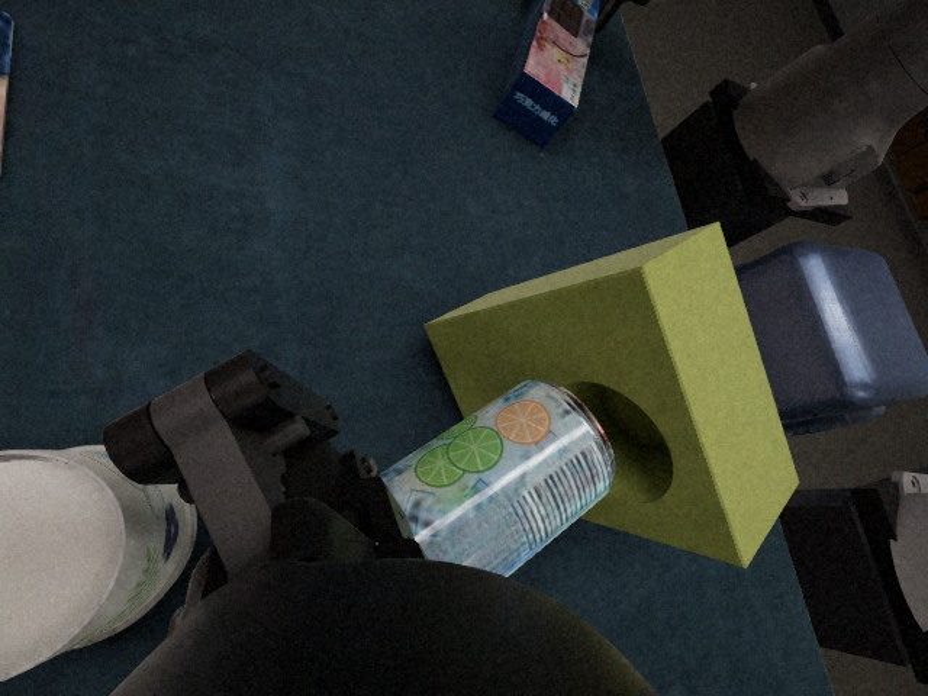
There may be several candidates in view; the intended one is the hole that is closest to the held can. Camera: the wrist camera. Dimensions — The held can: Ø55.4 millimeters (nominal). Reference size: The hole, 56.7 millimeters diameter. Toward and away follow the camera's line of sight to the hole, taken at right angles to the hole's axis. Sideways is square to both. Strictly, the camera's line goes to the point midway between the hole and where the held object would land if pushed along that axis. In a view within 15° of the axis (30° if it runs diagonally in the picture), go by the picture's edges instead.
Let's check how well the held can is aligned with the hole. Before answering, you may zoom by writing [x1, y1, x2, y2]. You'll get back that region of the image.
[340, 230, 720, 610]
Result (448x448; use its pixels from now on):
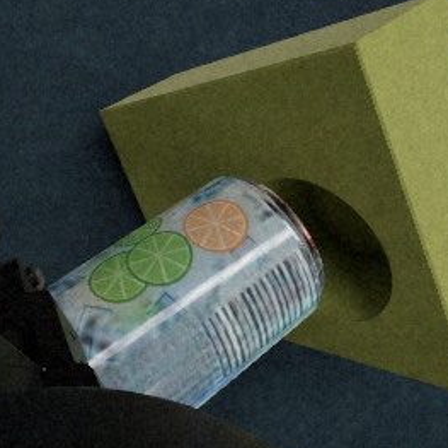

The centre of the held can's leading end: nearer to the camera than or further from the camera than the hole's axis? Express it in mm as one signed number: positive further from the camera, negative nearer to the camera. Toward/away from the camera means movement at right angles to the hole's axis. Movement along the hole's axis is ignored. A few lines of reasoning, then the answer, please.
Leading end at [270, 236], hole at [313, 250]
Gap along the axis ≈ 8.1 mm
Pushed straight in, it lands at [284, 225]
Its miss has a component of 4.6 px further from the camera
Scale that way ≈ 1.77 px/mm
Offset = 4.6 / 1.77 = 2.6 mm
So: 2.6

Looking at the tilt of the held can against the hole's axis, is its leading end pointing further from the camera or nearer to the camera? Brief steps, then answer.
If it were straight, the held can would be seen about 53° from end-on
It's seen about 64° from end-on
Its tail end leans 64 - 53 = 11° further from the camera, so its leading end points nearer to the camera
So: nearer

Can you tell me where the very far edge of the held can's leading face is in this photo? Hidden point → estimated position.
[250, 256]

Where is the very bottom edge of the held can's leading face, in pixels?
[318, 295]

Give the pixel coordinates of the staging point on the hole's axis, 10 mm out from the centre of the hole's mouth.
[296, 265]

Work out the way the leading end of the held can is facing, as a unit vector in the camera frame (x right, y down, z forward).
[0.81, -0.47, 0.35]

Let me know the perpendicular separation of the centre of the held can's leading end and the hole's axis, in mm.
13.3
